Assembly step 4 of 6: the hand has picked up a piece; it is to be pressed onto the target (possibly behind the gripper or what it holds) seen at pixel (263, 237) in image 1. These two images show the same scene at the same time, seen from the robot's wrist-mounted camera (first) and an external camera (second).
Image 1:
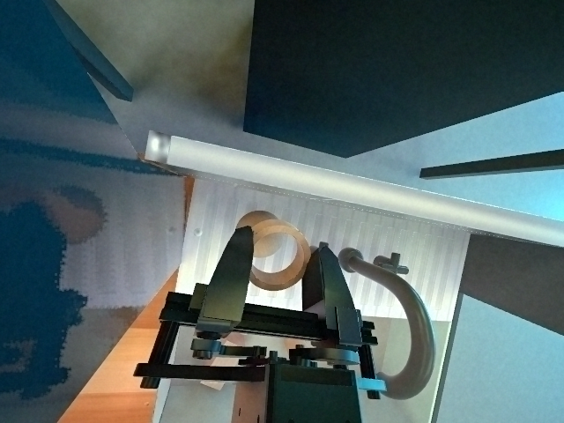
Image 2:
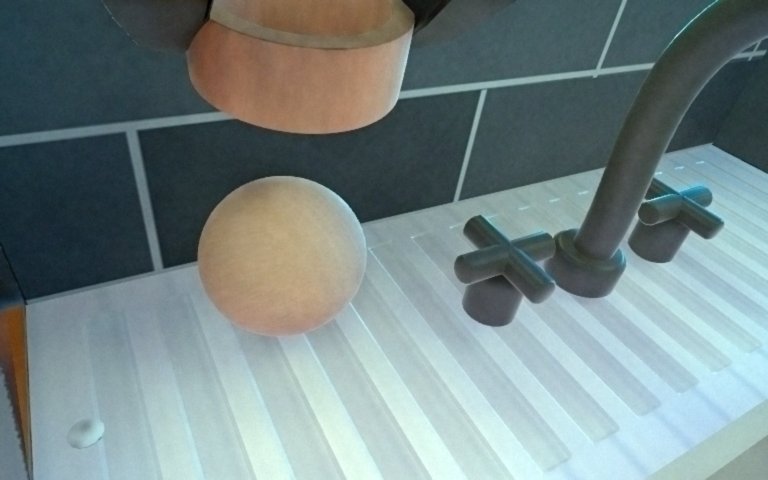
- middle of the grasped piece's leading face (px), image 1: (273, 249)
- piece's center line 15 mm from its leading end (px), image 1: (277, 258)
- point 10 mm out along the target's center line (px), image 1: (265, 240)
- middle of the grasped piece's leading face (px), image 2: (298, 74)
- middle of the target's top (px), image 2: (283, 189)
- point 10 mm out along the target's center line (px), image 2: (283, 151)
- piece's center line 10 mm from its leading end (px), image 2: (301, 24)
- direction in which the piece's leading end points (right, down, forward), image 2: [-0.17, 0.70, 0.70]
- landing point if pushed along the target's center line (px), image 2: (295, 192)
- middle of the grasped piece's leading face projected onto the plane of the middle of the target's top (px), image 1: (265, 241)

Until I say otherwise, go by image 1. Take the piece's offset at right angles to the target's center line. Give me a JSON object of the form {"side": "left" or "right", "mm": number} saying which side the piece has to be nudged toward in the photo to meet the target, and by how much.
{"side": "left", "mm": 1.8}

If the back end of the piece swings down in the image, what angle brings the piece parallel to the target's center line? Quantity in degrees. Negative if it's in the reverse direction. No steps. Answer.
-6.8

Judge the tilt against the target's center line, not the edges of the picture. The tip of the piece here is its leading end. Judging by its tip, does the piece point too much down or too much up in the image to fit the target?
up

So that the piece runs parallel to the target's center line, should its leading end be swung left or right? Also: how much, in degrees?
left, 2.0°

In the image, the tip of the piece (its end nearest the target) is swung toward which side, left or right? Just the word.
right

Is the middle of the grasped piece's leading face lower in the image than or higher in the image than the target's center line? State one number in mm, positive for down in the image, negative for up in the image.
2.6

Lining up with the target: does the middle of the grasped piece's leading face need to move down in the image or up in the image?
up
